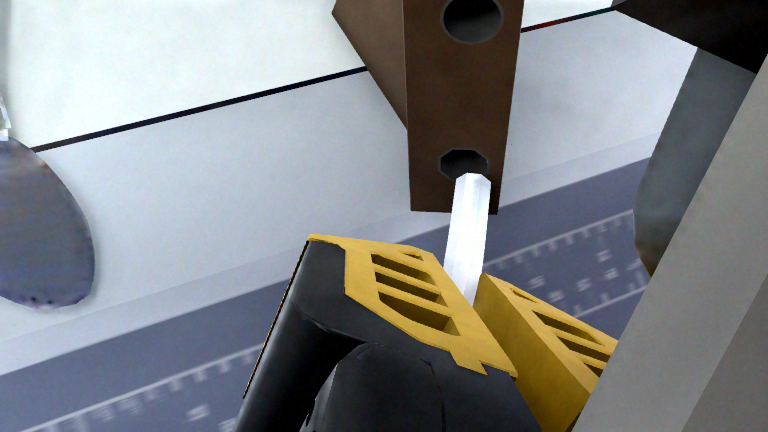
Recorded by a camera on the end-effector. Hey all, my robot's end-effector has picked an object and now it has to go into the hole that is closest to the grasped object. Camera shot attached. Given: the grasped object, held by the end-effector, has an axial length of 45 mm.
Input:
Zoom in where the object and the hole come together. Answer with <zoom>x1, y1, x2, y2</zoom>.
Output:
<zoom>390, 130, 600, 340</zoom>
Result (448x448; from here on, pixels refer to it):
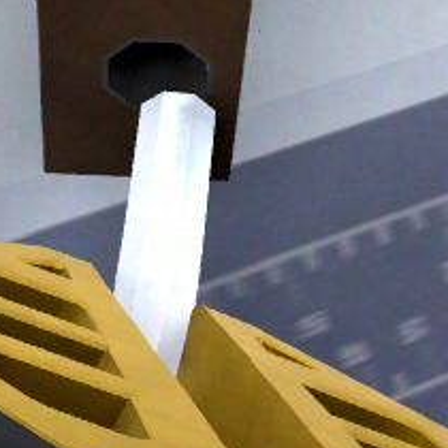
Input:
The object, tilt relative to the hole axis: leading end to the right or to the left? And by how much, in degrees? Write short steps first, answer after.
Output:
Leading end at (178, 117)
20 mm back along its center line: (152, 270)
If it were straight, that would be at (174, 272)
The difference has a component of 22.3 px to the left
At about 10.26 px/mm, that's 22.3 / 10.26 = 2.2 mm
Its back end leans asin(2.2 / 20) = 6° that way, so its leading end points to the right
Answer: 6° right
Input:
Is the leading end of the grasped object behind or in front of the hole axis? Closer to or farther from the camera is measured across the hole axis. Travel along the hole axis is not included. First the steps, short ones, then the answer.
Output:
Leading end at (178, 117), hole at (157, 75)
Gap along the axis ≈ 4.1 mm
Pushed straight in, it lands at (178, 88)
Its miss has a component of 11.8 px away from the viewer
Scale that way ≈ 6.21 px/mm
Offset = 11.8 / 6.21 = 1.9 mm
Answer: behind
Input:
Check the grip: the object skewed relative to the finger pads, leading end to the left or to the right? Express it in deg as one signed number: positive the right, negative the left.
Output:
0
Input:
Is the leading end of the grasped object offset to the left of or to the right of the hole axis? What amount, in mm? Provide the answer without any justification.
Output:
2.4 mm right
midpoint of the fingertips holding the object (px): (118, 319)
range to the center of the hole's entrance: 15.5 cm
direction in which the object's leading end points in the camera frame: [0.21, -0.78, 0.59]
